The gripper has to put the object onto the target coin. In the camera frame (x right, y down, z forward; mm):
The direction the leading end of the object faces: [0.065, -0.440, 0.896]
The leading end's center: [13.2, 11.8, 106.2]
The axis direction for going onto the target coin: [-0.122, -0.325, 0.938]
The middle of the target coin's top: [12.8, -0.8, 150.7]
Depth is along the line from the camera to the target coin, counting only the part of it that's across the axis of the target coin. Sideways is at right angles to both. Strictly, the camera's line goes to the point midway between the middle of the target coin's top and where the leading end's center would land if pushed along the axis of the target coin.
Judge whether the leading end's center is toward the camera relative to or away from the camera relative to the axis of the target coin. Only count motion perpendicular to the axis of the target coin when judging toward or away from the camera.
toward

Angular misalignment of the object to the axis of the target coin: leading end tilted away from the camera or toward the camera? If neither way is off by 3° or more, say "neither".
neither

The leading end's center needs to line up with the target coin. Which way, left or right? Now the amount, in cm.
0.32 cm right

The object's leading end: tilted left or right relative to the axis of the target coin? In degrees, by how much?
13° right
